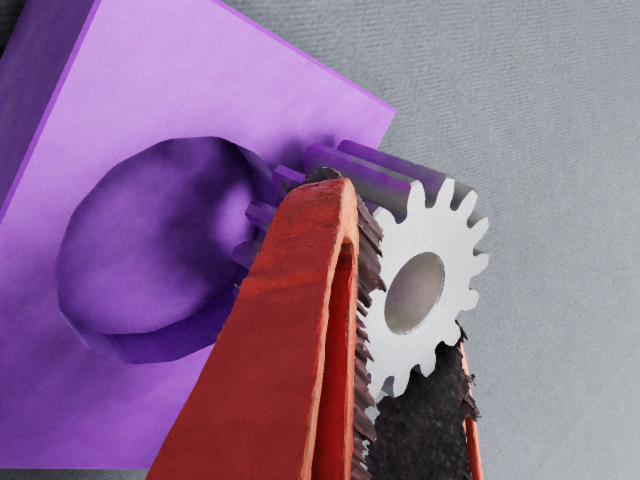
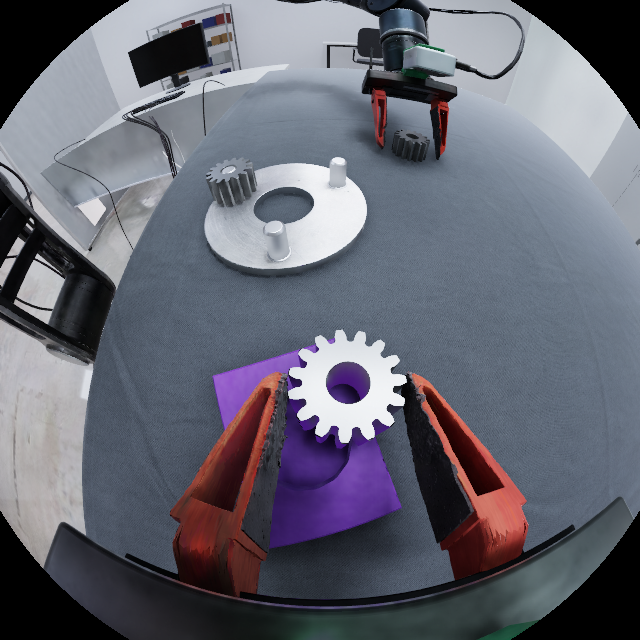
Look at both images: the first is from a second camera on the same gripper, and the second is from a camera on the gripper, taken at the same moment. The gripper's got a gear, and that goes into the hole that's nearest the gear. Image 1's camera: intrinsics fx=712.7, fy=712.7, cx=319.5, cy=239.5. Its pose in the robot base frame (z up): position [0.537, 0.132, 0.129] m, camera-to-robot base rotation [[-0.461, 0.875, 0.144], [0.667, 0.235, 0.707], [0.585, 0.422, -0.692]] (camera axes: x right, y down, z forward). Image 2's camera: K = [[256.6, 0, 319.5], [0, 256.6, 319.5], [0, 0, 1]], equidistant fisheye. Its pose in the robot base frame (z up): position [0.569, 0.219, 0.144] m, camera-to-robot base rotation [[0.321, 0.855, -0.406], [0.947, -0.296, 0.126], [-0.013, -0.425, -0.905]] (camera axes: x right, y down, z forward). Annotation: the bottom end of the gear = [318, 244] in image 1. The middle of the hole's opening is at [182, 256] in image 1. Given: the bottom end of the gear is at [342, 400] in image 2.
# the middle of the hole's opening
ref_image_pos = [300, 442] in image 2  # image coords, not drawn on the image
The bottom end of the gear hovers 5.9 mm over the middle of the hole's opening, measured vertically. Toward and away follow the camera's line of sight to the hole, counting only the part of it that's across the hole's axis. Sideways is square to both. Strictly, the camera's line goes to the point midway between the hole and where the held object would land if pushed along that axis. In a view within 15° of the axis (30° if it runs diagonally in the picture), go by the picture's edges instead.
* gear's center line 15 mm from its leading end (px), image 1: [372, 271]
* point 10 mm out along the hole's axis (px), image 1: [208, 281]
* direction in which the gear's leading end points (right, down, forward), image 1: [-0.66, -0.33, 0.67]
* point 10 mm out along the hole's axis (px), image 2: [298, 443]
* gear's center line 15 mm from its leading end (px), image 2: [345, 390]
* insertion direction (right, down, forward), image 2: [0.01, 0.43, 0.91]
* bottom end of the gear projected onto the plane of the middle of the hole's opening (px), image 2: [341, 401]
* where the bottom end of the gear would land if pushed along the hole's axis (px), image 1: [301, 231]

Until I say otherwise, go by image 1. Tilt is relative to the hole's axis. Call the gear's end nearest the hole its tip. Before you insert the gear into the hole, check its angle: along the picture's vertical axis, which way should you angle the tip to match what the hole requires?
Up

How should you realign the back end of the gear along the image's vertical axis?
Tilt it down

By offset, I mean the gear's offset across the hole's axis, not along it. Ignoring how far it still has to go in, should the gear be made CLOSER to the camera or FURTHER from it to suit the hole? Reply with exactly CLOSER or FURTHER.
CLOSER

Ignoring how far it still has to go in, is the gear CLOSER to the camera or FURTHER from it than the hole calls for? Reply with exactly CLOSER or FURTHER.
FURTHER

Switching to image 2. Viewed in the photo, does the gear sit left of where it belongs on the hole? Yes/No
No

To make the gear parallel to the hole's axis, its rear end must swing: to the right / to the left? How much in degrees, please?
0.2° left
